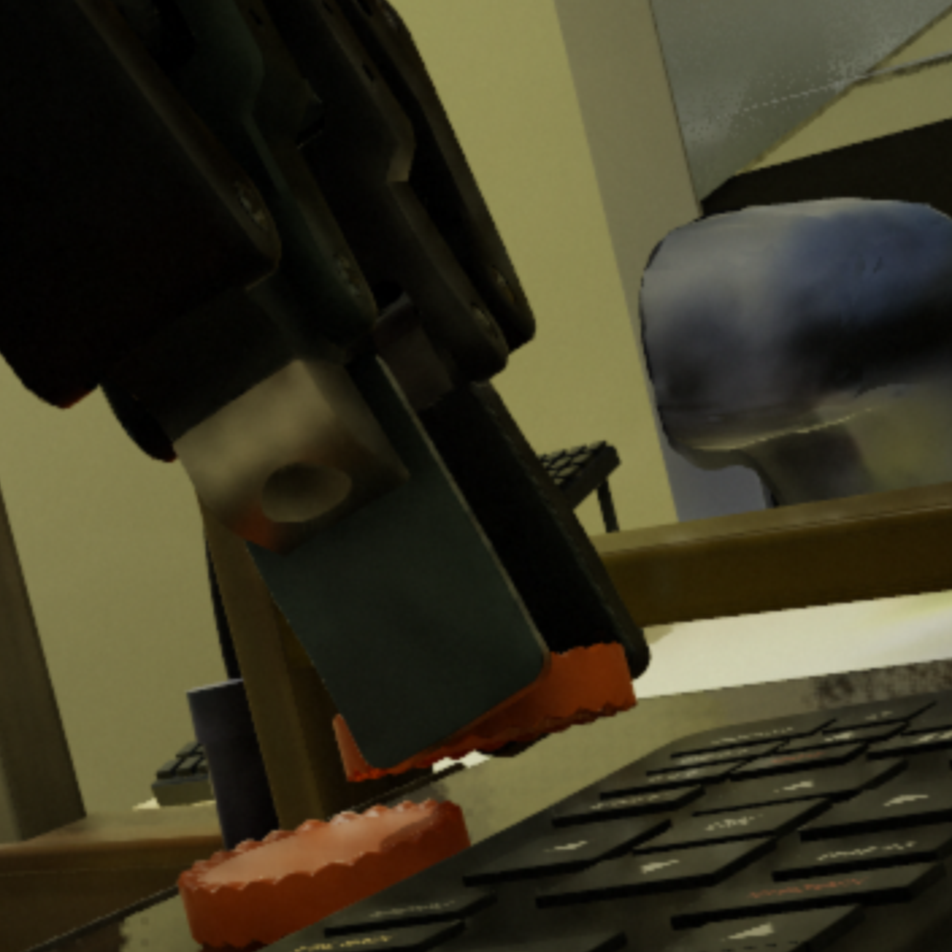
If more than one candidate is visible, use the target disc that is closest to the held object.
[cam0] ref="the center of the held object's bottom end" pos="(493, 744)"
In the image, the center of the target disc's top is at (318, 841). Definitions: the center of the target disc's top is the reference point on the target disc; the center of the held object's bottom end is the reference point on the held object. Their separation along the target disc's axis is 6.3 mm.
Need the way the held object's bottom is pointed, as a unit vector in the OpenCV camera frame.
[0.25, 0.97, -0.08]
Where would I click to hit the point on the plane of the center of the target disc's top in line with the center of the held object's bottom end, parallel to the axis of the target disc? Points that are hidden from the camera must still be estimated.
(507, 801)
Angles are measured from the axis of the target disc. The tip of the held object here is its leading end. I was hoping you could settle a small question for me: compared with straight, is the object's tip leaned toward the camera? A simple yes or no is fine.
Yes
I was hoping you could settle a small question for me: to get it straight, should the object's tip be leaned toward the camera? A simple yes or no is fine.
No
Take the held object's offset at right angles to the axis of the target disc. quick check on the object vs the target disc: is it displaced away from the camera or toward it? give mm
toward the camera, 5.6 mm
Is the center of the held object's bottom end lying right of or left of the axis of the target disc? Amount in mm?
right, 20.7 mm
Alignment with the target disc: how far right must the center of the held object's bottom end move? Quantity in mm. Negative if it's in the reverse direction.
-20.7
